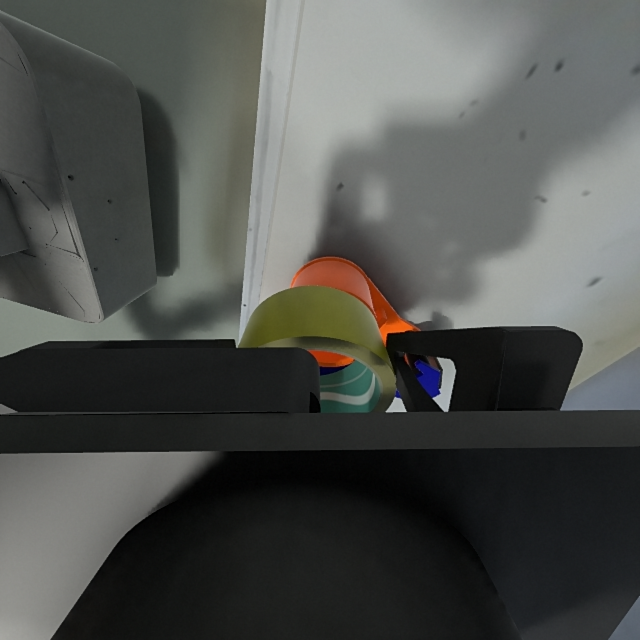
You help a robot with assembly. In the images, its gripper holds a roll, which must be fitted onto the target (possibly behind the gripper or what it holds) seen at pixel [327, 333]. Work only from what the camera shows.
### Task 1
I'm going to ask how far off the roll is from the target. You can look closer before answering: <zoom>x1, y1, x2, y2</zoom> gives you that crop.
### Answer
<zoom>180, 200, 430, 450</zoom>
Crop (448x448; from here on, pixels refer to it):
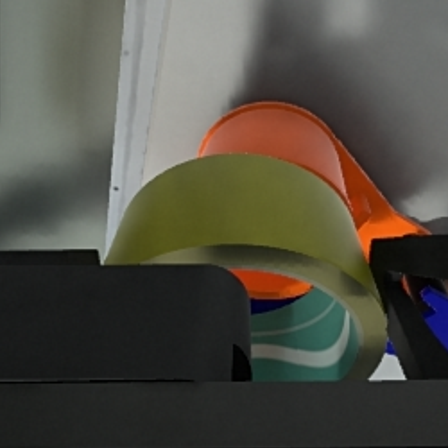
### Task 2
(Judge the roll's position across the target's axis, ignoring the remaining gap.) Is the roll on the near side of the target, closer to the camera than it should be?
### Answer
No
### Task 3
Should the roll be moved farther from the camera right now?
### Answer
No
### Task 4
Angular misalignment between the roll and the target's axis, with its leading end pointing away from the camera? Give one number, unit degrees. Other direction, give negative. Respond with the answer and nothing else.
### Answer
-1
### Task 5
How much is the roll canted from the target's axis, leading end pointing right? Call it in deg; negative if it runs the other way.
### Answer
-5
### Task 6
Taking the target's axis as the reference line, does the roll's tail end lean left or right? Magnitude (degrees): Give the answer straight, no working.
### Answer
right, 5°
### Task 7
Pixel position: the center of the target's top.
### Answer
[263, 239]
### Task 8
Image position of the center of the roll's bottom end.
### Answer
[238, 255]
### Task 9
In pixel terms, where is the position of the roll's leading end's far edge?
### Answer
[231, 327]
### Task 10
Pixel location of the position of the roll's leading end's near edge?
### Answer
[248, 152]
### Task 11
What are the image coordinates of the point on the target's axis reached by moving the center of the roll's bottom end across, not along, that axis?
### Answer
[262, 251]
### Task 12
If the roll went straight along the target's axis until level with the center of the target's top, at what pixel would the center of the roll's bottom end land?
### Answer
[239, 243]
